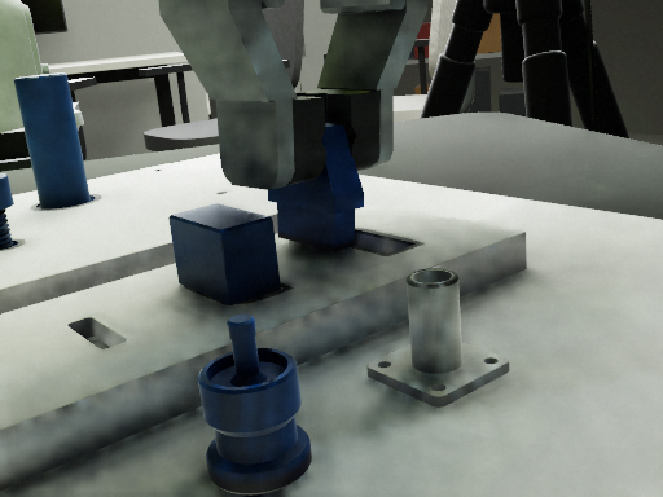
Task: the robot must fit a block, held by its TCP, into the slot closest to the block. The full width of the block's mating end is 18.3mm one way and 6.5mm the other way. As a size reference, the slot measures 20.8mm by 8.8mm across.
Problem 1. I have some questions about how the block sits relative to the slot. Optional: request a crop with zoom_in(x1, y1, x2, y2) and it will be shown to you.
zoom_in(100, 100, 450, 450)
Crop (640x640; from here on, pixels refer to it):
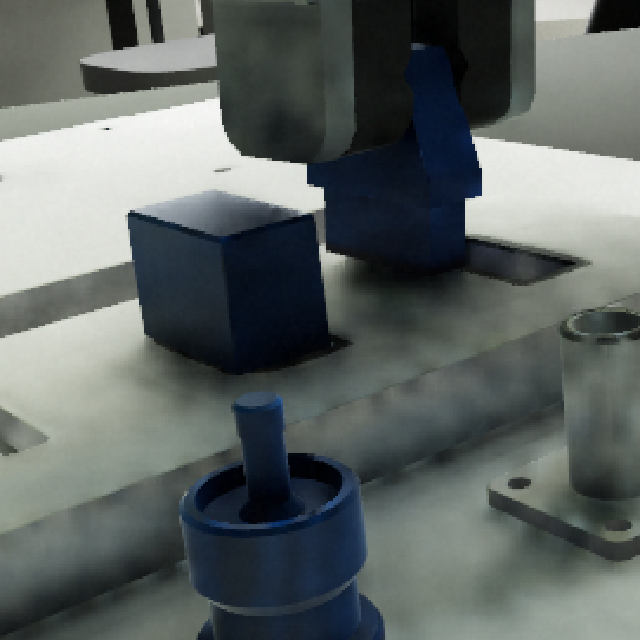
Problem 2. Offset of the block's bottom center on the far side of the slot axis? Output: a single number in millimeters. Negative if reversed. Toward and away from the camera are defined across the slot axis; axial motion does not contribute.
0
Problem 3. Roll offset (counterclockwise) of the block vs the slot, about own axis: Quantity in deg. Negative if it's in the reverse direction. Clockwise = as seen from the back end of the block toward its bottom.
8.6
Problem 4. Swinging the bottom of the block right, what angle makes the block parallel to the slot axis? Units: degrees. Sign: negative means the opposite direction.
4.6
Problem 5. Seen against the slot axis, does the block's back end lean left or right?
right
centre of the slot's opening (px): [494, 257]
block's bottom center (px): [394, 258]
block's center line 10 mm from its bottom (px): [392, 180]
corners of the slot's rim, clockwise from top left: [415, 252], [467, 236], [578, 262], [524, 281]
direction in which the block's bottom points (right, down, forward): [0.01, 0.96, 0.28]
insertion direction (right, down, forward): [0.09, 0.95, 0.29]
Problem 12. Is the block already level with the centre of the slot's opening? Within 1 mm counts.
yes
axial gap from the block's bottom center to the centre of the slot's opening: 1 mm
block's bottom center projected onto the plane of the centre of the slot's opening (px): [394, 265]
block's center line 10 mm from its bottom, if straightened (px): [386, 180]
